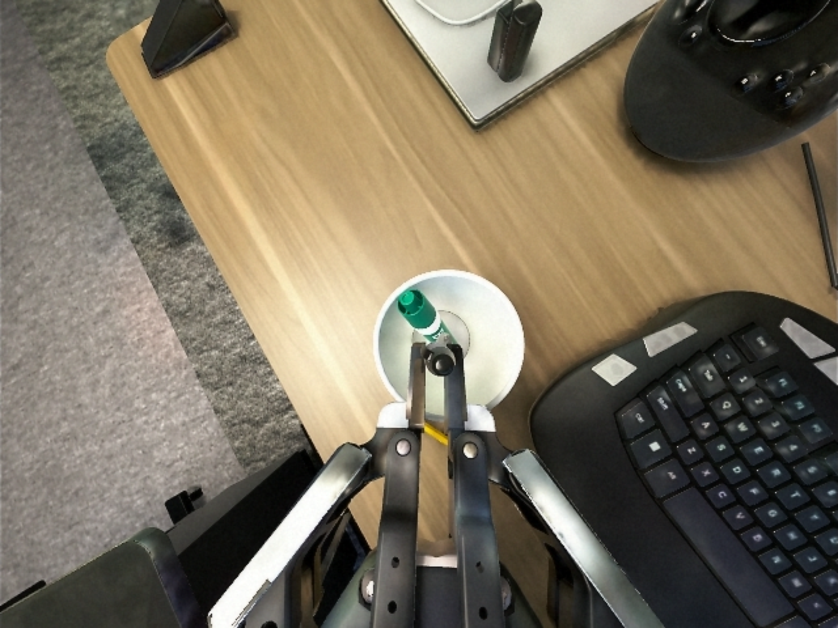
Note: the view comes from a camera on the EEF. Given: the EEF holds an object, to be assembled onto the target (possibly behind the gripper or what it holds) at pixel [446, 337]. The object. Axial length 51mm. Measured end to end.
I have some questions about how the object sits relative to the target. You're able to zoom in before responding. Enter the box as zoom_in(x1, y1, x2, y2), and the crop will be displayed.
zoom_in(380, 280, 520, 420)
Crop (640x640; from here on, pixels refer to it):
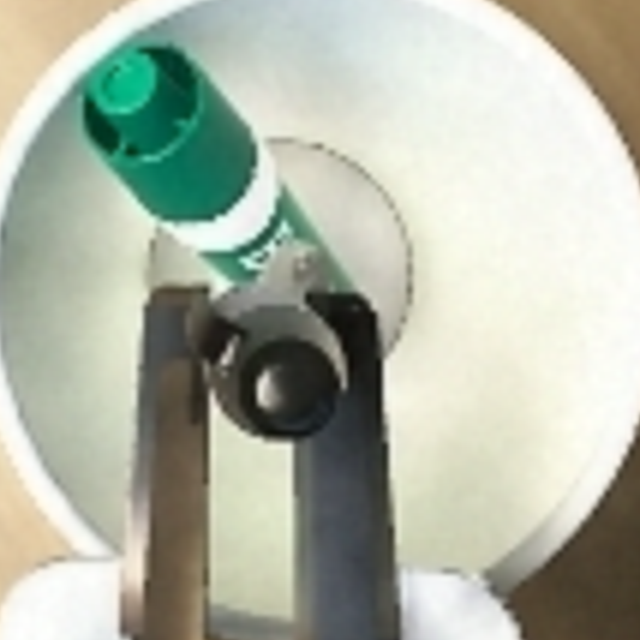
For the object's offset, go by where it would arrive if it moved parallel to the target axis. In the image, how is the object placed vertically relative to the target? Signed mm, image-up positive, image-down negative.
-8 mm
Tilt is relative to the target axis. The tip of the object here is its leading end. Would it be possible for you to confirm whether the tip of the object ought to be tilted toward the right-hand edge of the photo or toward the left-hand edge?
It ought to be tilted toward the right-hand edge.
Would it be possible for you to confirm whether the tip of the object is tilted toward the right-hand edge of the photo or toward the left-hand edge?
It is tilted toward the left-hand edge.
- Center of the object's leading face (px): (253, 337)
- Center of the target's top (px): (303, 263)
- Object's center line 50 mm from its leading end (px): (288, 388)
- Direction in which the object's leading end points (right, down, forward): [0.02, 0.08, 1.00]
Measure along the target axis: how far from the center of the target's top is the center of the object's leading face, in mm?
Hard to tell when looking along the axis: about 20 to 37 mm. A look from the side would help.
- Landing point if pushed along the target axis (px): (251, 322)
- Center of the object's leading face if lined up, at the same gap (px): (315, 267)
